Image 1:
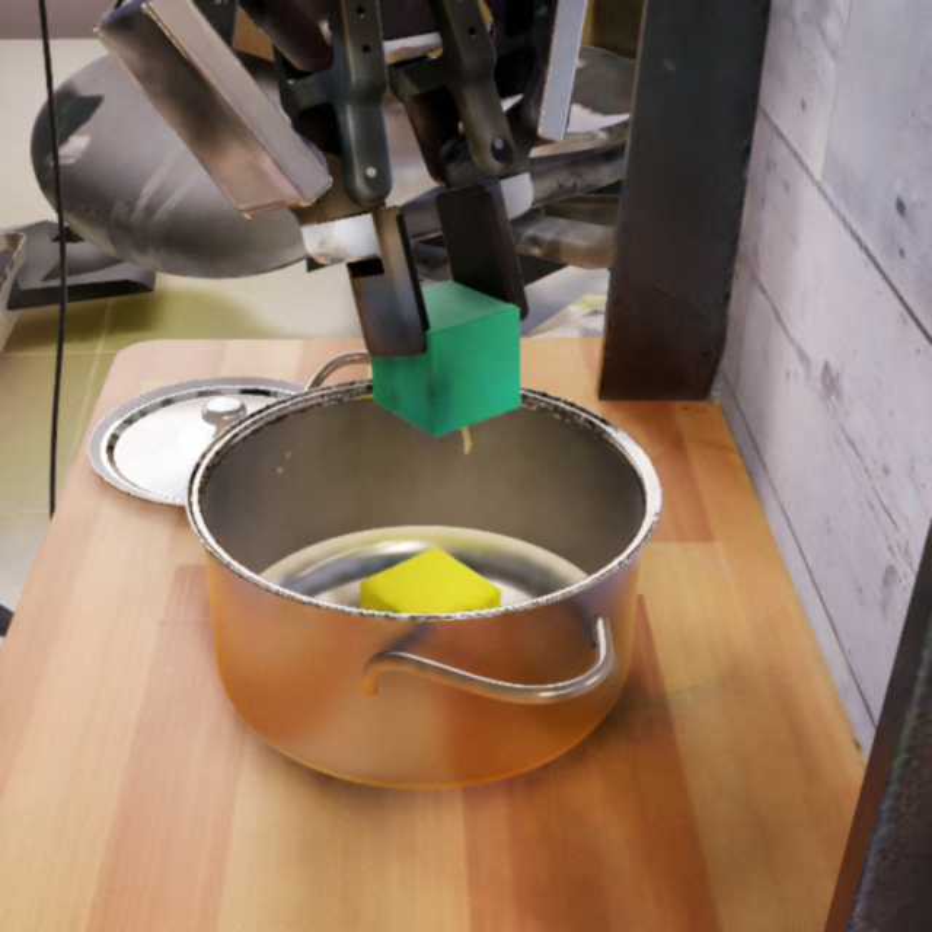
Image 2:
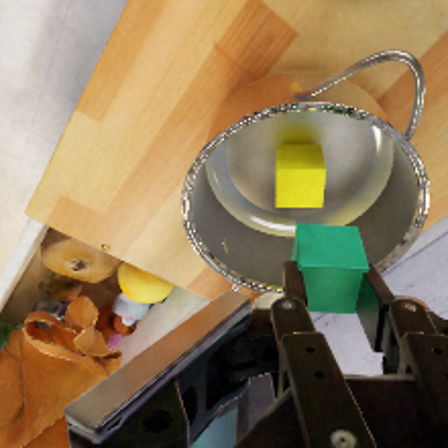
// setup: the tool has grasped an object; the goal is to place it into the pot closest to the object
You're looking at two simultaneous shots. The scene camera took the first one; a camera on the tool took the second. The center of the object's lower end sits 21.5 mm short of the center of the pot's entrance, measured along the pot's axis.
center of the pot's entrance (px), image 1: (424, 483)
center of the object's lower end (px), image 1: (446, 405)
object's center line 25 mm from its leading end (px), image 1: (443, 319)
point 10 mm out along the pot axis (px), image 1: (424, 451)
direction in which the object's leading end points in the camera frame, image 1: [0.03, 0.89, 0.46]
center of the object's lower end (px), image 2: (322, 247)
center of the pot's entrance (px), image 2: (304, 219)
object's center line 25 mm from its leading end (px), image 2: (328, 284)
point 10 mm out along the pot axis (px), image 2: (305, 232)
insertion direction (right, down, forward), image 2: [-0.01, -0.65, 0.76]
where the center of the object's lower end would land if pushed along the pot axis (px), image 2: (318, 219)
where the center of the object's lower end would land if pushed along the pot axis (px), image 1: (446, 474)
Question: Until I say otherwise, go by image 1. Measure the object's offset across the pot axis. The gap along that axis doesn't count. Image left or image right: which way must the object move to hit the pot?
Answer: Image left
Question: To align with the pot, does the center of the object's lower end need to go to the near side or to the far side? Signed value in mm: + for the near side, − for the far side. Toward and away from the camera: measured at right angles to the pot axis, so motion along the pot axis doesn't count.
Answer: 5.1
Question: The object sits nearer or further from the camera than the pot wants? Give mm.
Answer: Further, 5.1 mm.
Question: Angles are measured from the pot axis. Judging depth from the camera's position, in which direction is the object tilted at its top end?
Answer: Away from the camera's position
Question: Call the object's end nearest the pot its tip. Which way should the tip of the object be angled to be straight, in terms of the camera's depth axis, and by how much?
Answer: Away from the camera, 2°
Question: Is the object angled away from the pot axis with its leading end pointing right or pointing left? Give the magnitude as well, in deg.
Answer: right, 2 degrees
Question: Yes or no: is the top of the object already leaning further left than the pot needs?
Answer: yes
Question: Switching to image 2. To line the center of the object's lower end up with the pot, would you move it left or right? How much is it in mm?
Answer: left, 7.7 mm
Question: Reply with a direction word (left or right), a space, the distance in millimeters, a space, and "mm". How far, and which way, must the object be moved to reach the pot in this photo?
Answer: left 7.7 mm
